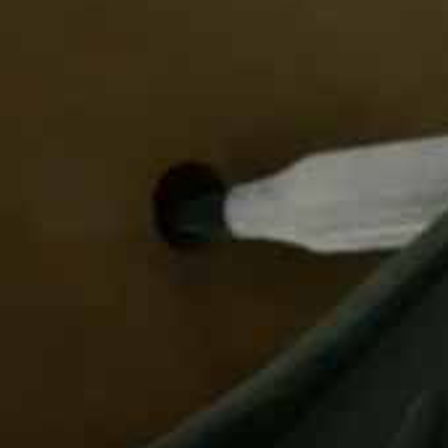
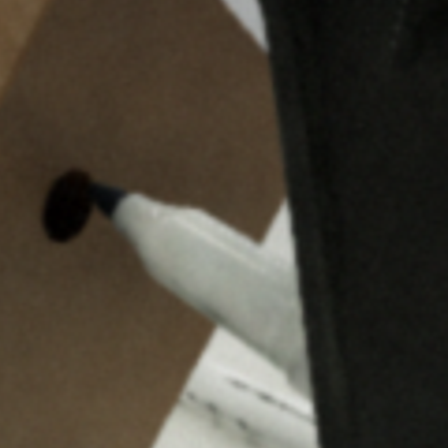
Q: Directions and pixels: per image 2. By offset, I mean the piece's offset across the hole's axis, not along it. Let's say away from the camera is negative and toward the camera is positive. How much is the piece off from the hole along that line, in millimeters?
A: -1.0 mm
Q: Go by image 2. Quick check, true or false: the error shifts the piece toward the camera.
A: False
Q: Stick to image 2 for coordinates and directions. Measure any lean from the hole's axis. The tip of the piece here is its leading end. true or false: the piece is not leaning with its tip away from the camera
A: false
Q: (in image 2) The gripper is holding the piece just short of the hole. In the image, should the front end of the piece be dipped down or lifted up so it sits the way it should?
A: down
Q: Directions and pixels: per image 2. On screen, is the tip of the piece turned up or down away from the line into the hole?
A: up
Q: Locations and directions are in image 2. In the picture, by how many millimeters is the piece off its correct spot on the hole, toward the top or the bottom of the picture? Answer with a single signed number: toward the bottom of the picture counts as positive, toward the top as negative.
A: -2.7 mm
